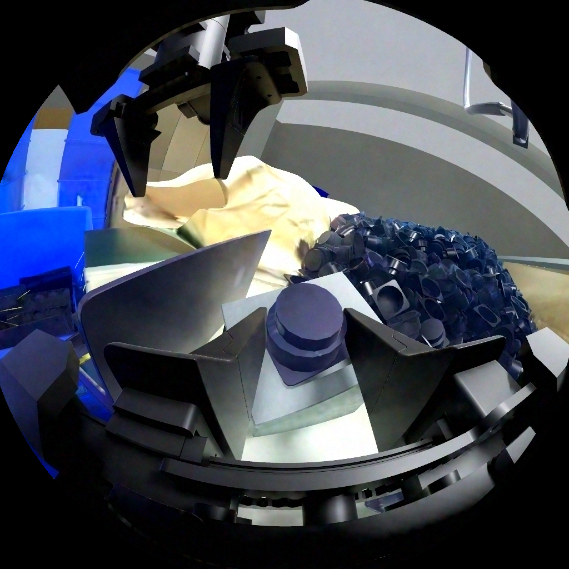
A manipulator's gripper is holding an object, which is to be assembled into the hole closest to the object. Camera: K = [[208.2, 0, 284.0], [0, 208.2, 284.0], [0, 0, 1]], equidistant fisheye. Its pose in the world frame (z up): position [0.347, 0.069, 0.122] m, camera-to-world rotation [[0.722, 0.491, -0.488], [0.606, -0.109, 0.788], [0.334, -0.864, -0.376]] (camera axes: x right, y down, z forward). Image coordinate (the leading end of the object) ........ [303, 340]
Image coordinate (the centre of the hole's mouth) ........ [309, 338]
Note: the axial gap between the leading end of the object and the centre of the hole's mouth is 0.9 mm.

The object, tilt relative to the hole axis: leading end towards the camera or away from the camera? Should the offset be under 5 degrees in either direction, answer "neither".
neither
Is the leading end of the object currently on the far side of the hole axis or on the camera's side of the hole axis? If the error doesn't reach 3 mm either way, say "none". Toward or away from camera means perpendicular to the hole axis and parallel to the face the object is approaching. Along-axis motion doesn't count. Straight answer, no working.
none
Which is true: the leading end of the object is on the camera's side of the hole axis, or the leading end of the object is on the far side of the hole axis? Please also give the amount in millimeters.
2.1 mm to the camera's side
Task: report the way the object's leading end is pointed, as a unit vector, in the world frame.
[0.00, 0.47, -0.88]
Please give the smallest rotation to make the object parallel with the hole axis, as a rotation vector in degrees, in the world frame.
[1, 0, 0]
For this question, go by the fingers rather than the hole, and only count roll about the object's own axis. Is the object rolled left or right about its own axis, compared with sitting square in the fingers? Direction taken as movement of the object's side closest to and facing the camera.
Right
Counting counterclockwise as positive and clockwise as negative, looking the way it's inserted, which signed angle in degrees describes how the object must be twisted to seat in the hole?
-5.4°
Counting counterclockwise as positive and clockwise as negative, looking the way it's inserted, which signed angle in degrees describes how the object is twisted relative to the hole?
5.4°
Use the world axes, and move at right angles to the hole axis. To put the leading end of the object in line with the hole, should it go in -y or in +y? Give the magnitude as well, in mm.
2.9 mm +y
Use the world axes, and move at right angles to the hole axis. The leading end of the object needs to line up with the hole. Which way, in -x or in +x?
+x
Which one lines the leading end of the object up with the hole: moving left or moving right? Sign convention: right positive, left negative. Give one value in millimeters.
2.8
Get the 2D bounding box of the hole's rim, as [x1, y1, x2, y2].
[256, 297, 365, 391]
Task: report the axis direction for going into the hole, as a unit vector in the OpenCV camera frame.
[0.00, 0.70, 0.71]
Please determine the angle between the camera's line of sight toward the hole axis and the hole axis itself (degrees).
30.5
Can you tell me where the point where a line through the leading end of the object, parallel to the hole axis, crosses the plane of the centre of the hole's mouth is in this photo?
[303, 340]
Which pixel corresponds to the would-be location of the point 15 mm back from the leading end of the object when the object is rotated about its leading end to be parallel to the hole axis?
[306, 325]
